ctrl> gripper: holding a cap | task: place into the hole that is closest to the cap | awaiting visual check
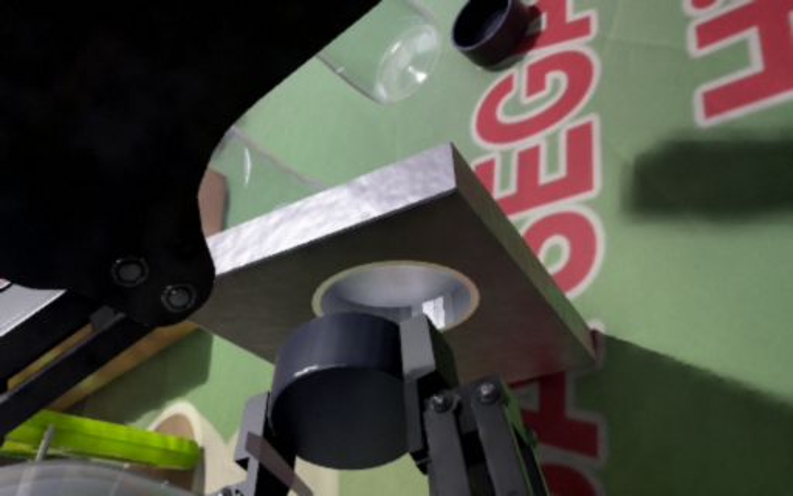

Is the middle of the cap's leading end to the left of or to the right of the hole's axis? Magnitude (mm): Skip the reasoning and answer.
Left, 12.9 mm
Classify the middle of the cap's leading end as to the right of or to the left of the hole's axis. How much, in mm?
Left, 12.9 mm
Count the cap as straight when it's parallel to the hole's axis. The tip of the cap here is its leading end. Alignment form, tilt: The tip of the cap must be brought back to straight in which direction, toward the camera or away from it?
The tip must be brought back 22° toward the camera.
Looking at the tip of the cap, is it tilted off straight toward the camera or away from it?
Away
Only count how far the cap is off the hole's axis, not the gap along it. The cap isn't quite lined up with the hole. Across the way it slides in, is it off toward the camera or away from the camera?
toward
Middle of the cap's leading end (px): [351, 369]
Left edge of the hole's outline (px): [320, 306]
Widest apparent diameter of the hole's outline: 151 px
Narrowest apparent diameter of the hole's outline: 71 px
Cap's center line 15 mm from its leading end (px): [349, 412]
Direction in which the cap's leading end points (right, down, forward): [-0.02, -0.57, 0.82]
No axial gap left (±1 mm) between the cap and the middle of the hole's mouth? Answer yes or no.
No
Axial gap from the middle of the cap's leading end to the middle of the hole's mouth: 24.7 mm
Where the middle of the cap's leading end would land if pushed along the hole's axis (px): [351, 288]
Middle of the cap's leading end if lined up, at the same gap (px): [399, 382]
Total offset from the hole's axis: 16.6 mm
